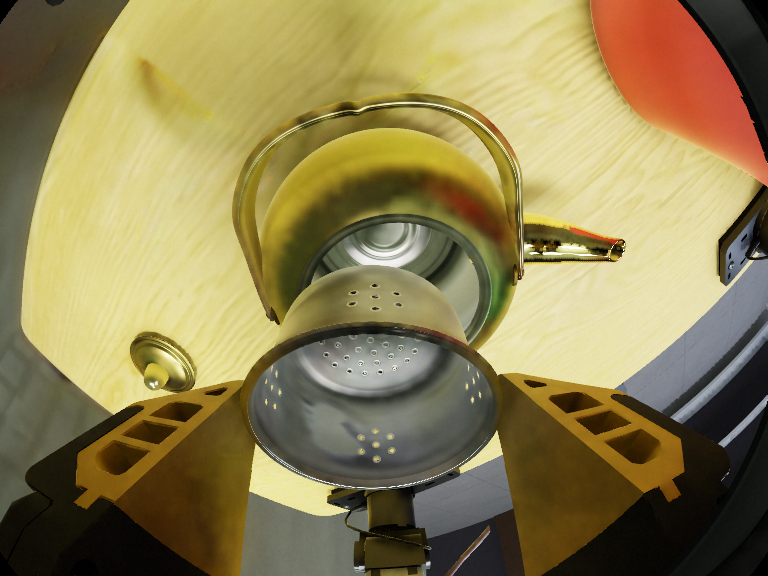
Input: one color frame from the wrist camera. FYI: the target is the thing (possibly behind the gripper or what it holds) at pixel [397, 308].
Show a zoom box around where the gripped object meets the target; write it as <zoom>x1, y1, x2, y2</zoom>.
<zoom>110, 80, 570, 540</zoom>
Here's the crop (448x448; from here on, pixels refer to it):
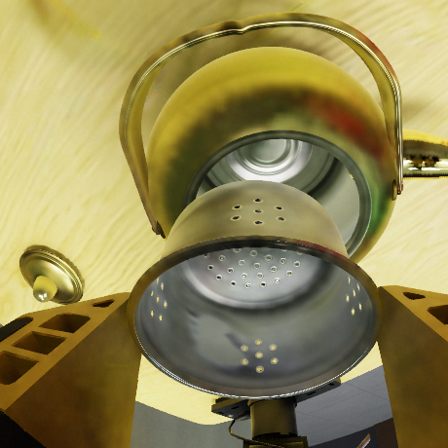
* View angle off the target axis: 36.3 degrees
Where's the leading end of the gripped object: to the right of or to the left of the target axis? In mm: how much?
Left, 11.3 mm
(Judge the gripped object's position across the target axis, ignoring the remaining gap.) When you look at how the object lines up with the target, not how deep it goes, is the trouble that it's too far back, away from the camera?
Yes
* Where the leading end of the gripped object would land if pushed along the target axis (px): (253, 231)
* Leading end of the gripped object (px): (254, 252)
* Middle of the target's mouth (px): (280, 222)
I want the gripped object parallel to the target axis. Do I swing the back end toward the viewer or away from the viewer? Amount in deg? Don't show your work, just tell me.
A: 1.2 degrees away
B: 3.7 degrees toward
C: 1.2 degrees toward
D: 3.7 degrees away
D
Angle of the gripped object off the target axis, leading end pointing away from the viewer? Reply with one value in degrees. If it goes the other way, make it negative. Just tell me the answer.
3.7
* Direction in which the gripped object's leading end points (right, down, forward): [-0.05, -0.48, 0.88]
